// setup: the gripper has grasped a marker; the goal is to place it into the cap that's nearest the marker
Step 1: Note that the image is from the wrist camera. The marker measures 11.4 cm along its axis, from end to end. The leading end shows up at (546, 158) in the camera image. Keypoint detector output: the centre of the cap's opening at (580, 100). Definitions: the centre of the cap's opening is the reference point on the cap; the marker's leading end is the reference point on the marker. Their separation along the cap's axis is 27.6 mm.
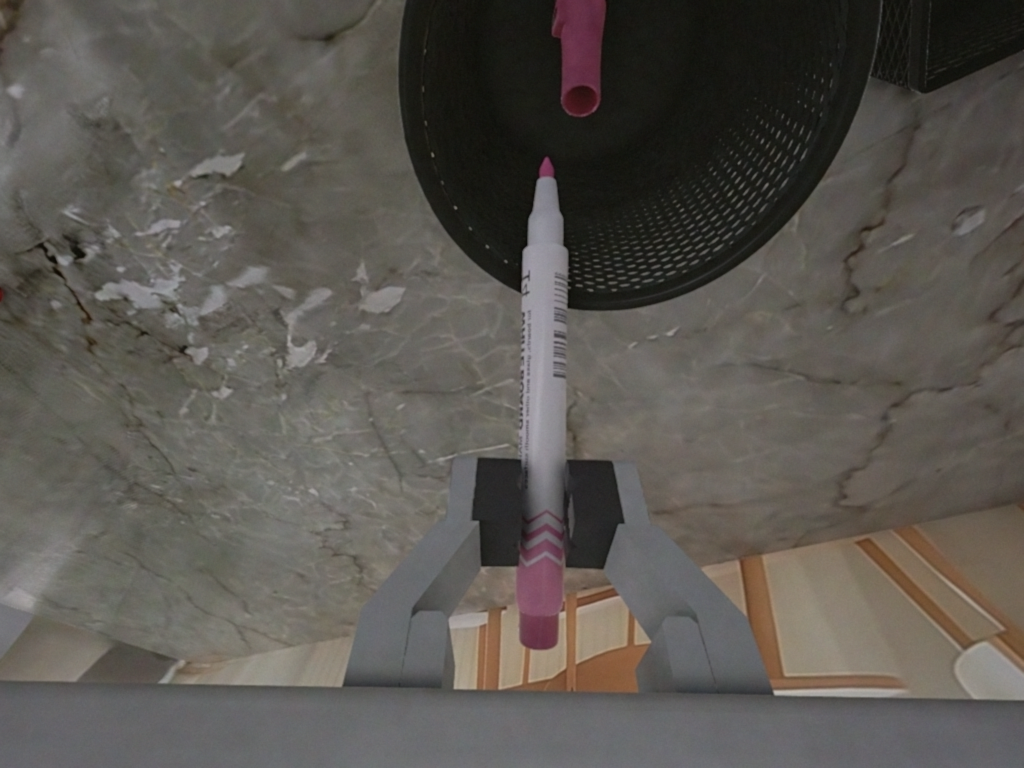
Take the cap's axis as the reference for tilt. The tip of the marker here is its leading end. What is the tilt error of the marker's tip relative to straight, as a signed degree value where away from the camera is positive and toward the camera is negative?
-11°
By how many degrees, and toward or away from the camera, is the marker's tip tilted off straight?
11 degrees, toward the camera.
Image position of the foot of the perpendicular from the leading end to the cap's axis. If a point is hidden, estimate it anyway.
(579, 180)
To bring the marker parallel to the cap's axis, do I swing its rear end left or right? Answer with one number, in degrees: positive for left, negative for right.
+1
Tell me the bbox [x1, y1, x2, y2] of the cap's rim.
[564, 85, 597, 114]
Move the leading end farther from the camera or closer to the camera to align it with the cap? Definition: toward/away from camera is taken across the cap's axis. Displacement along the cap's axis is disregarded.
Farther
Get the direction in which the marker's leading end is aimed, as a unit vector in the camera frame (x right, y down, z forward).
[0.02, -0.99, 0.11]
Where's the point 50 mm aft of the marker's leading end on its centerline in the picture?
(543, 357)
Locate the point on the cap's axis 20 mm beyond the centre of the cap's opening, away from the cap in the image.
(579, 157)
